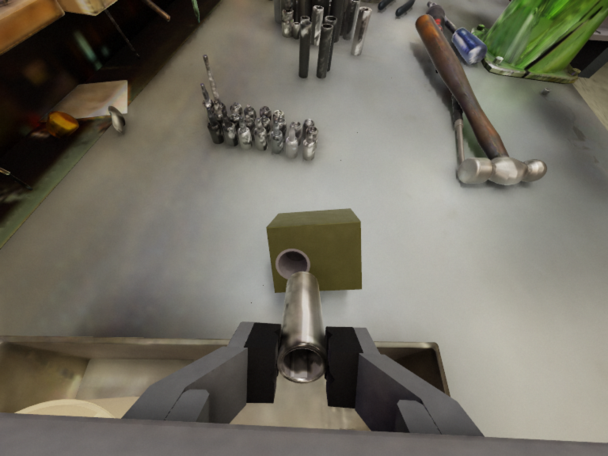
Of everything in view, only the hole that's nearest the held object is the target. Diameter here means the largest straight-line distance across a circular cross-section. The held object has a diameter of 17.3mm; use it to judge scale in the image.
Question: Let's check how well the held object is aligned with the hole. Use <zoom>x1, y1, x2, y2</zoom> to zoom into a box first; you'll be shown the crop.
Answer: <zoom>170, 230, 370, 430</zoom>
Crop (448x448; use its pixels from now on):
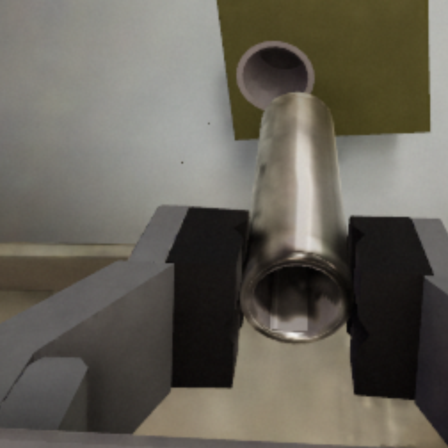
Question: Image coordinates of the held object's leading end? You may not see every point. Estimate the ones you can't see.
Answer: (297, 122)
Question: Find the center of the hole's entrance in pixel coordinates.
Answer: (275, 77)
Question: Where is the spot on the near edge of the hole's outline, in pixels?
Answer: (281, 46)
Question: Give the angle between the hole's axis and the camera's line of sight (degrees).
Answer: 25.5
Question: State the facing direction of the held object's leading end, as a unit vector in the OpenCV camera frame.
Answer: [0.00, -0.29, 0.96]
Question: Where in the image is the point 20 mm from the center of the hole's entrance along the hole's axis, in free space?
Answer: (266, 110)
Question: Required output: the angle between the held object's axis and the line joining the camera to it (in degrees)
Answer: 31.3
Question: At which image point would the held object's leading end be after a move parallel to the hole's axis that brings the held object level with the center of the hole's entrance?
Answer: (303, 77)
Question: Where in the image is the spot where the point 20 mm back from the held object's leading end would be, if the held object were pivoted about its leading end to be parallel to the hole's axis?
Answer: (290, 172)
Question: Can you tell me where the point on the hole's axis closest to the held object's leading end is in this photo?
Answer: (263, 121)
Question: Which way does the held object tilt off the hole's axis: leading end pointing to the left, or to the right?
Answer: left
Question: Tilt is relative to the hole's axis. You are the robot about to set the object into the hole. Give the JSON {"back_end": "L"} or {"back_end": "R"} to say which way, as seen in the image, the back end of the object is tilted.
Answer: {"back_end": "R"}
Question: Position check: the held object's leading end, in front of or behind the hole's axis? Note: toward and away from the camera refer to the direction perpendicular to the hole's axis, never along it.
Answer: in front
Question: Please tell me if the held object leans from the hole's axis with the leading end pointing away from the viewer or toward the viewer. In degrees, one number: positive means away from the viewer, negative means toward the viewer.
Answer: -0.9
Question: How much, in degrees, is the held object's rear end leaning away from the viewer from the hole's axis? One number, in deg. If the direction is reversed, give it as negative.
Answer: 0.9
